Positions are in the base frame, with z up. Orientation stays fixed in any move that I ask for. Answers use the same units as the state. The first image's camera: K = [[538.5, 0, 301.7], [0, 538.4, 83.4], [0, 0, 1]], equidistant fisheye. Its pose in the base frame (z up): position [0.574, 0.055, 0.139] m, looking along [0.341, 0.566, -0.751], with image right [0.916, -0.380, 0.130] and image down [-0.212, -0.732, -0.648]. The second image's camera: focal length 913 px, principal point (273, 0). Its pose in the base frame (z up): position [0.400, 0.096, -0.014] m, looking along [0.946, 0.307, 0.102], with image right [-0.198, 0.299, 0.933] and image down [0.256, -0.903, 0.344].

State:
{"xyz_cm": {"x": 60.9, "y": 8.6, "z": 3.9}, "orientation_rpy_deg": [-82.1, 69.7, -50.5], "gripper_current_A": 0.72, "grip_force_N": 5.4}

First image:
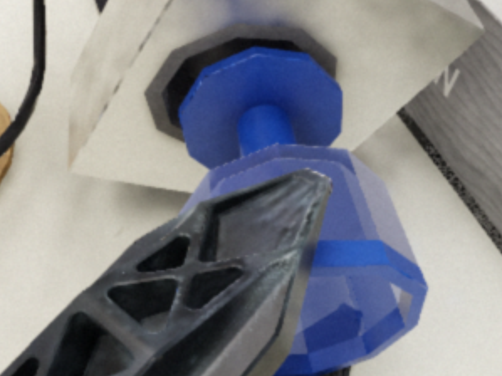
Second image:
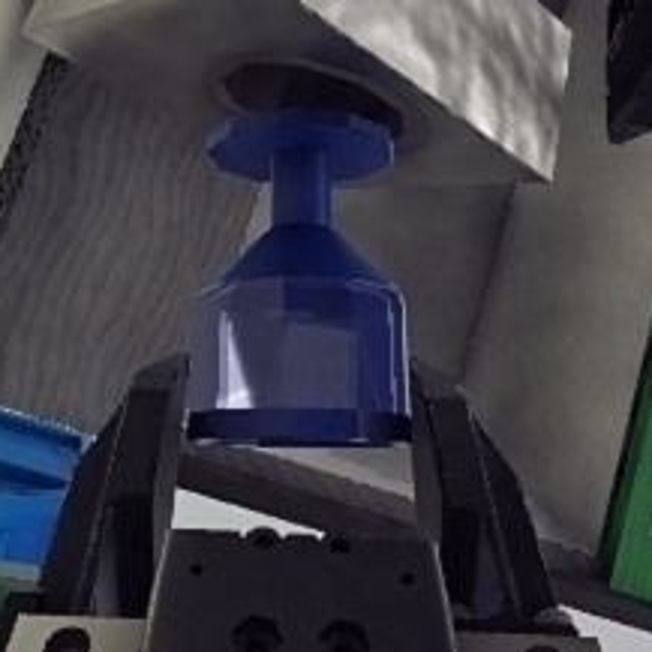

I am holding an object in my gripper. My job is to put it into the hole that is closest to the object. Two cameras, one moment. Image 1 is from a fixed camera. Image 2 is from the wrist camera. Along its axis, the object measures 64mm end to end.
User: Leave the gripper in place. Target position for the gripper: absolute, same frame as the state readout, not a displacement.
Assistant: {"x": 60.9, "y": 8.6, "z": 3.9}
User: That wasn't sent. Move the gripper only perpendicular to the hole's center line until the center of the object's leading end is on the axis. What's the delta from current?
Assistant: {"x": -0.3, "y": 0.1, "z": 0.0}
